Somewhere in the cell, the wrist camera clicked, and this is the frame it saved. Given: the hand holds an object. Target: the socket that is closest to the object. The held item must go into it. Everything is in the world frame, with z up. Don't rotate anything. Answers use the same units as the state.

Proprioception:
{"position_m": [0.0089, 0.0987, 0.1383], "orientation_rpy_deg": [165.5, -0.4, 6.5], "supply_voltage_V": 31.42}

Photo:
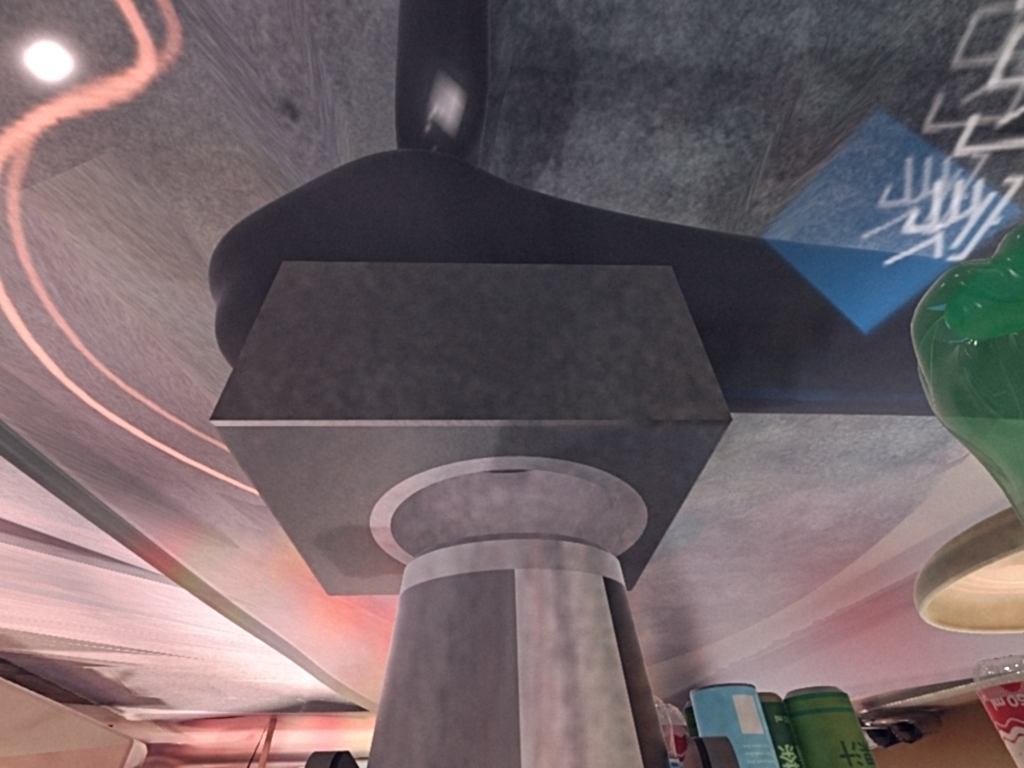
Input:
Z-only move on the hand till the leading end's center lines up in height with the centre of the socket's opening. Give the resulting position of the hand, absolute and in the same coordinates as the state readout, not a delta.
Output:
[0.0089, 0.0987, 0.1299]
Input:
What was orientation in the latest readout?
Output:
[165.5, -0.4, 6.5]
